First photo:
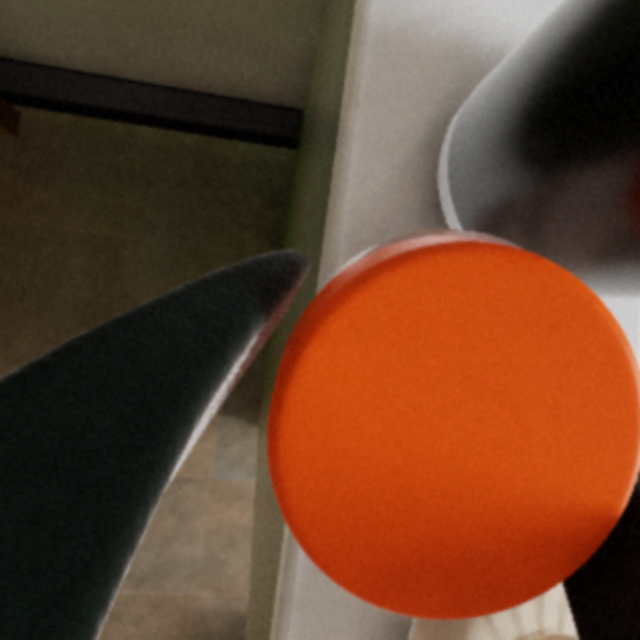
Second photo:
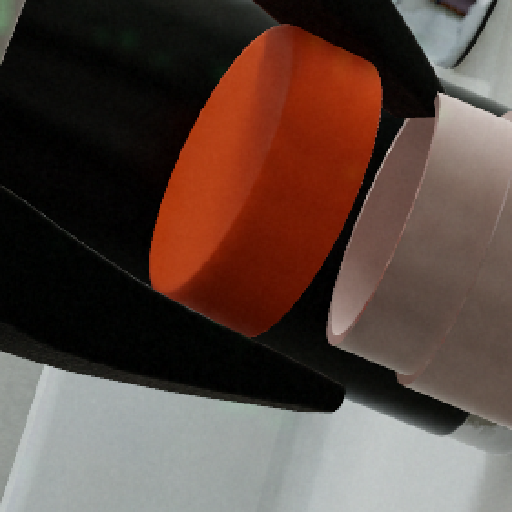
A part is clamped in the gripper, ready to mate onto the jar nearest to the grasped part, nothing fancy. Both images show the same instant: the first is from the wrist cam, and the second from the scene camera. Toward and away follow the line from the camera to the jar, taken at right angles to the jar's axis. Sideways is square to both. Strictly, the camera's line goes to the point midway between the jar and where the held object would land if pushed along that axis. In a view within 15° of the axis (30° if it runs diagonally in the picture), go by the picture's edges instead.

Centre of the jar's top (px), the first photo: [462, 361]
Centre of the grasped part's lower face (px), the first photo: [443, 401]
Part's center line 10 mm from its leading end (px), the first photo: [456, 421]
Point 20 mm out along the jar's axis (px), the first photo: [498, 373]
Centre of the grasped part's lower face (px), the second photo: [304, 199]
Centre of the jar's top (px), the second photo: [382, 217]
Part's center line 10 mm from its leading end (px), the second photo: [256, 177]
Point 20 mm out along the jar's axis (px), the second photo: [282, 176]
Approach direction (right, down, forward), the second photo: [0.91, 0.37, 0.16]
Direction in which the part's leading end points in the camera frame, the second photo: [0.86, 0.40, 0.30]
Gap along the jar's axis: 16 mm
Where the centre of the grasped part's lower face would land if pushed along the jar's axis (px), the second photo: [386, 232]
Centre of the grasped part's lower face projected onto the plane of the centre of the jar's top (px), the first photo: [421, 388]
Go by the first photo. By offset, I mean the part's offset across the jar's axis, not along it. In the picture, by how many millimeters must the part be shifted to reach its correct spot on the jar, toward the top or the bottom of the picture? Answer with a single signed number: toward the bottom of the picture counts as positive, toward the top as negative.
-8 mm
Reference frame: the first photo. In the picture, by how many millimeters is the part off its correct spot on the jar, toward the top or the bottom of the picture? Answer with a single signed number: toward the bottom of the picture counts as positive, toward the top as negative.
+8 mm
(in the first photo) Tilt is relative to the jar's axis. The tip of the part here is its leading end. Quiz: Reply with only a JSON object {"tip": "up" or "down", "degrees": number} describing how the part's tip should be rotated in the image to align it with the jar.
{"tip": "down", "degrees": 9}
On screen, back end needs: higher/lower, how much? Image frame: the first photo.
Higher, 9°
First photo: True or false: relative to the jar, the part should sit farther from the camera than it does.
True
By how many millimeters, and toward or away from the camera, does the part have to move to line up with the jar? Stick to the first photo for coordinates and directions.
5 mm away from the camera.
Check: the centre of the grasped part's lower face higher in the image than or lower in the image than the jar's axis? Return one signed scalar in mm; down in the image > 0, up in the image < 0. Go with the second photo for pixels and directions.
2
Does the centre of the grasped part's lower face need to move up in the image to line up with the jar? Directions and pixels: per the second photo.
Yes
